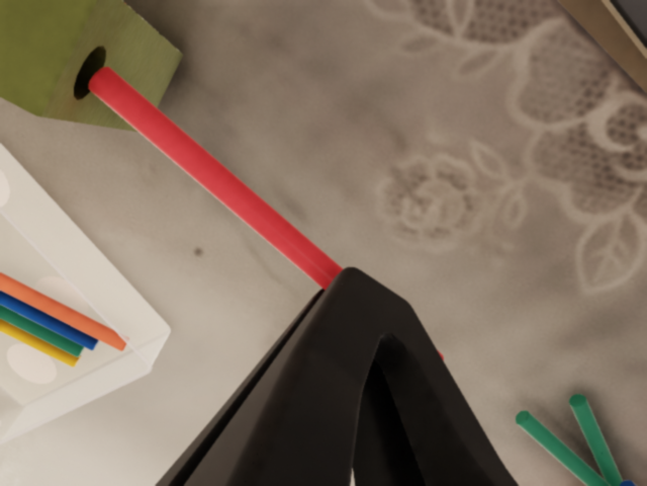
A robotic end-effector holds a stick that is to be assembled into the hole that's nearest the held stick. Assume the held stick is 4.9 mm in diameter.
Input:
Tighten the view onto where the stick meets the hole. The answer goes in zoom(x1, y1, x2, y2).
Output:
zoom(0, 0, 250, 250)
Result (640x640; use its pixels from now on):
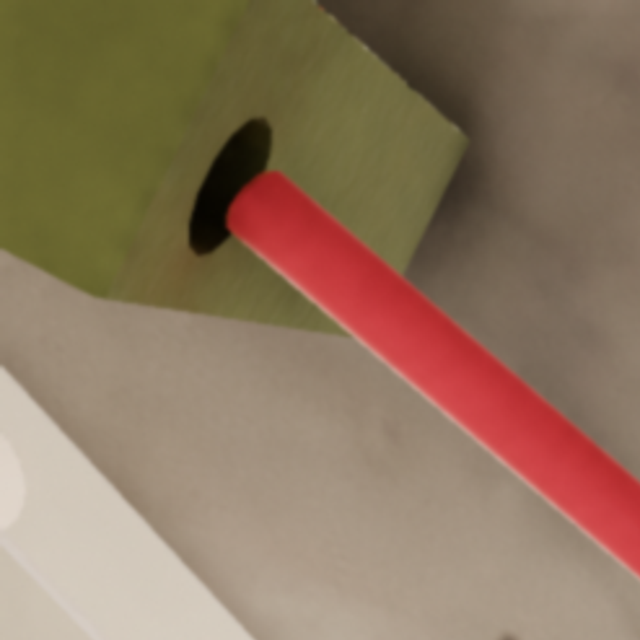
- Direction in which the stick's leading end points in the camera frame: [-0.75, -0.65, -0.15]

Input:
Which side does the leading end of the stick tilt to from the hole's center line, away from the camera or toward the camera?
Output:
Toward

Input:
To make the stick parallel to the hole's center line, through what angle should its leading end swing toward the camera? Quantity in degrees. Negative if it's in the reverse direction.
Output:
-2.6

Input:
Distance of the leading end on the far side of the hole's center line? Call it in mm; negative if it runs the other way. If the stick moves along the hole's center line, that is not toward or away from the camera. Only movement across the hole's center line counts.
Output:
0
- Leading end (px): (248, 195)
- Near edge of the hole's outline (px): (206, 173)

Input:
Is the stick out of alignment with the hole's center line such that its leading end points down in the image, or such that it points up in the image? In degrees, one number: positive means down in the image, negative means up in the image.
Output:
-12.9

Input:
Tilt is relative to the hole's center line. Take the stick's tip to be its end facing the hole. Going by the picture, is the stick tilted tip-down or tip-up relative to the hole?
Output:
tip-up
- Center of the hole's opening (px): (231, 187)
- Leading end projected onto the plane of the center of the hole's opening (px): (229, 185)
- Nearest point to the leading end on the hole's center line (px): (250, 197)
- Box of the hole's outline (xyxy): [189, 117, 271, 256]
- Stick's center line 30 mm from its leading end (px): (618, 512)
